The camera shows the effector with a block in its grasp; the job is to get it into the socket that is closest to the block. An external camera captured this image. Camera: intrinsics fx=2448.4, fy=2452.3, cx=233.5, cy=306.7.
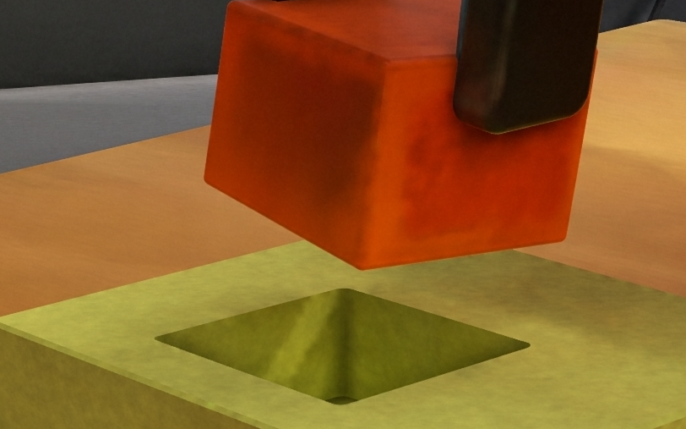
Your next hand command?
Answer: Swing the block's top 6° left and 3° away from the camera, pivoting on its bottom. Twist it 7° counterclockwise, as seen from its top. Move the block 5.3 mm left and 6.8 mm towards the camera. Then slide it straight in.
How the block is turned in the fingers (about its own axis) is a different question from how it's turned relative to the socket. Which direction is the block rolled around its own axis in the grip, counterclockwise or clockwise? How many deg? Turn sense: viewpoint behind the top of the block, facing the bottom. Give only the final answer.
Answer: Clockwise, 10°
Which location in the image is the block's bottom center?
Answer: [382, 213]
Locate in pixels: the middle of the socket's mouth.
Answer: [342, 341]
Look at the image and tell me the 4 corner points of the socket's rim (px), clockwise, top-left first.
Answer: [150, 338], [343, 285], [535, 345], [340, 407]
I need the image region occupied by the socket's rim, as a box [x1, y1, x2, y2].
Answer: [150, 285, 535, 407]
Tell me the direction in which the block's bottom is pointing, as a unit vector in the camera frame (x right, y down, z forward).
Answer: [-0.11, 0.93, 0.36]
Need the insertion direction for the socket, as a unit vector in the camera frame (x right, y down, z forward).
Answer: [0.00, 0.95, 0.30]
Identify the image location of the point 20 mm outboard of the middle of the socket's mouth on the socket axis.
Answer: [343, 202]
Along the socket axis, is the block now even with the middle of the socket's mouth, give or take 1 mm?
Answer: No
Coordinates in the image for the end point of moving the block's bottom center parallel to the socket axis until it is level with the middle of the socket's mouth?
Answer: [380, 327]
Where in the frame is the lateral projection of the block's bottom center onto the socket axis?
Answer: [343, 225]
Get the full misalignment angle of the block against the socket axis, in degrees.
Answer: 7°
